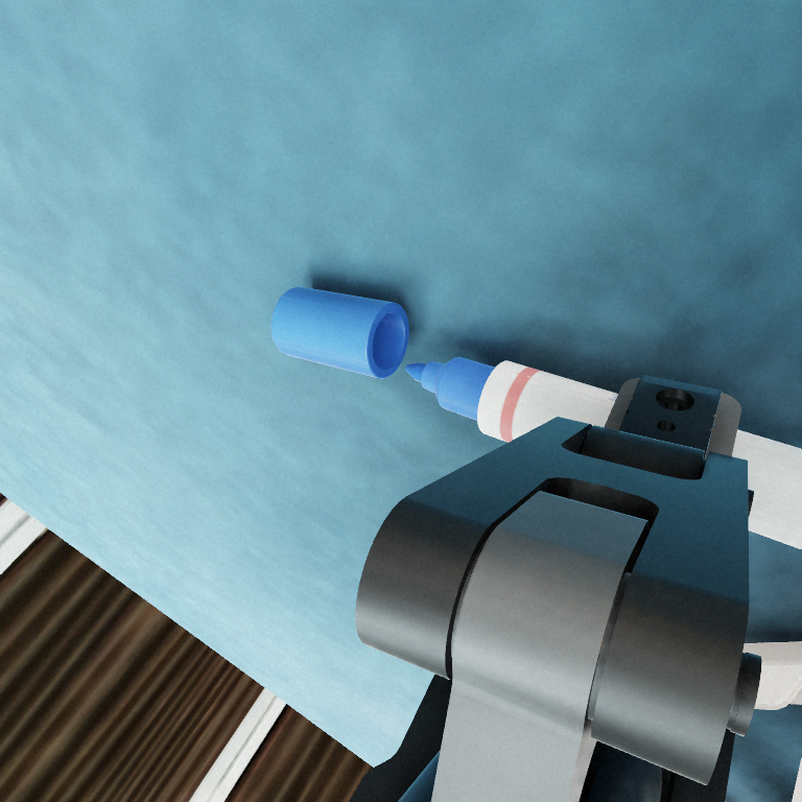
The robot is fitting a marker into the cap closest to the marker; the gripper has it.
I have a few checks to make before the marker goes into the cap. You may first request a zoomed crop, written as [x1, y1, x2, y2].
[340, 250, 550, 460]
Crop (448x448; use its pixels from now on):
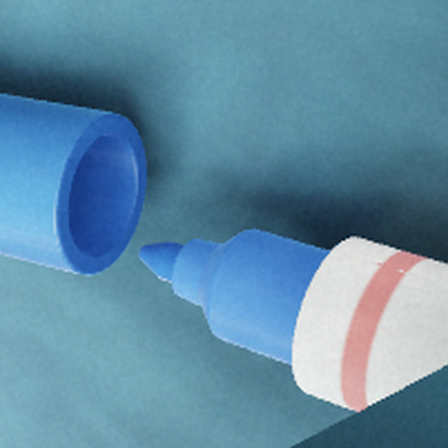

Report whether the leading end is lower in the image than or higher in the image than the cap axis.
lower

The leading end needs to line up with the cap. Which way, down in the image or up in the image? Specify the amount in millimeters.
up, 5 mm

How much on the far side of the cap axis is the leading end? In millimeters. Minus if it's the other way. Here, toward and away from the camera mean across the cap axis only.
7

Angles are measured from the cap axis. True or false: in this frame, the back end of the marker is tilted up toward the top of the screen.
False

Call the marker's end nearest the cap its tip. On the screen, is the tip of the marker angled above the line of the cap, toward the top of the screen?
Yes

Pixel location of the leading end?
x=141, y=251

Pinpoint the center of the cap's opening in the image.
x=104, y=195

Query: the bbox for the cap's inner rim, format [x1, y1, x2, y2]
[69, 135, 136, 255]

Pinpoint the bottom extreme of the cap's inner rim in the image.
x=91, y=255

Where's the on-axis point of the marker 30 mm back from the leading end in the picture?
x=368, y=327

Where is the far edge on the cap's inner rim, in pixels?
x=134, y=203

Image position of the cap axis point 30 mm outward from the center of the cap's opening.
x=341, y=246

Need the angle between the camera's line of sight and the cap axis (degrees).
58°

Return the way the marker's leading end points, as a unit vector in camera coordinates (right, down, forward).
[-0.81, -0.30, 0.50]

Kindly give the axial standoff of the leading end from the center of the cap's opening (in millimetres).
3 mm

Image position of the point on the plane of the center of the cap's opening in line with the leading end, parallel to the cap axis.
x=123, y=247

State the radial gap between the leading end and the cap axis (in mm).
9 mm
